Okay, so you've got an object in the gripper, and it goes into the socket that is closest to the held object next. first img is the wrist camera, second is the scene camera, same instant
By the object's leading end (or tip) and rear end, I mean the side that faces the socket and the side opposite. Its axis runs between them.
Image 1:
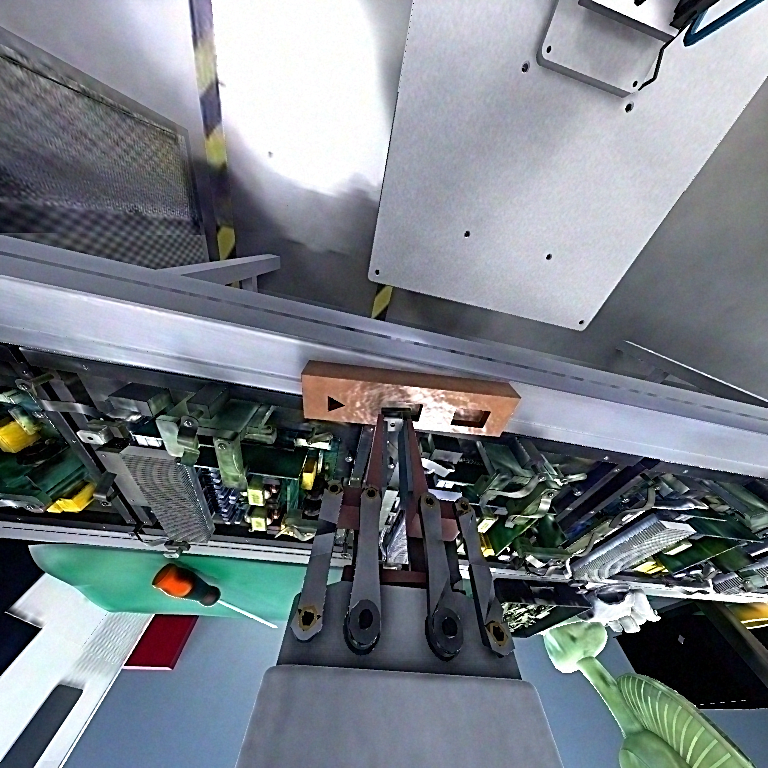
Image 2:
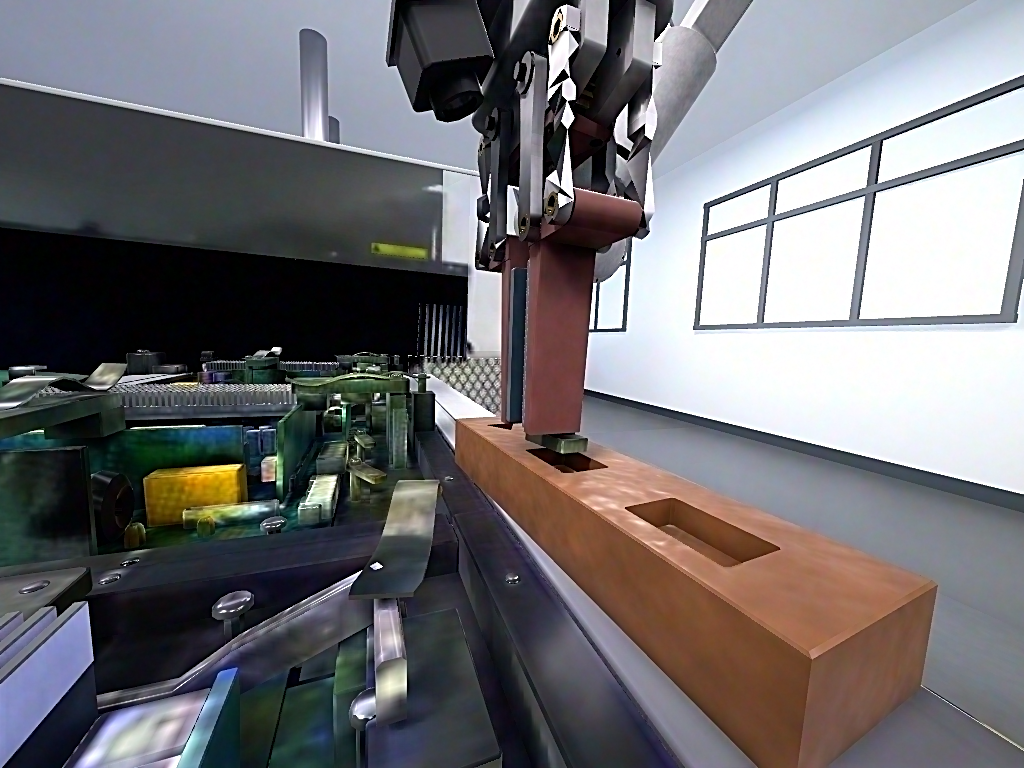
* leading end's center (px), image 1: x=395, y=414
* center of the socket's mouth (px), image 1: x=403, y=411
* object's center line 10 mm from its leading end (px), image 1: x=396, y=421
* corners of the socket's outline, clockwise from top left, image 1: x=387, y=400, x=423, y=404, x=418, y=421, x=384, y=418
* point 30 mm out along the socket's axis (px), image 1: x=406, y=438
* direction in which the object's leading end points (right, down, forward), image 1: [0.01, -0.49, 0.87]
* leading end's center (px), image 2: x=554, y=445
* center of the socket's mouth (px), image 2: x=564, y=458
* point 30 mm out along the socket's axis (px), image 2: x=568, y=378
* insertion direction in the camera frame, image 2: [-0.03, 0.99, 0.11]
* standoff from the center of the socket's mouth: 3.4 mm
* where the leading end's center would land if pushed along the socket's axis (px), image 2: x=554, y=453
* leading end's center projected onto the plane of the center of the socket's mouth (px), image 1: x=395, y=411

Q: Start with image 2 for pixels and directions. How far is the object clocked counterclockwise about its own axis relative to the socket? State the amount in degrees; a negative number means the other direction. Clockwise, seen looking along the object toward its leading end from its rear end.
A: +7

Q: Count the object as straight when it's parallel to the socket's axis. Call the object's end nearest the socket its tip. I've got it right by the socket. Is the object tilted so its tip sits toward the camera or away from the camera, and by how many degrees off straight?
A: Tip toward the camera, 3°

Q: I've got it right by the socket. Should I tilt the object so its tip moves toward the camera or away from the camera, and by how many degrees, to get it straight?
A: Tip away from the camera, 3°

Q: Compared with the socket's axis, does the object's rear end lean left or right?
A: right

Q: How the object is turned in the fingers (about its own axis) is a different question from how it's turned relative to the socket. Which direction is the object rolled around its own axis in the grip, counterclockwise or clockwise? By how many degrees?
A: 11° counterclockwise

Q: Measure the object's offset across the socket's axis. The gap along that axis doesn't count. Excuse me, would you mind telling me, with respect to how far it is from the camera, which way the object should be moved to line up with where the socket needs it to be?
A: Nearer the camera
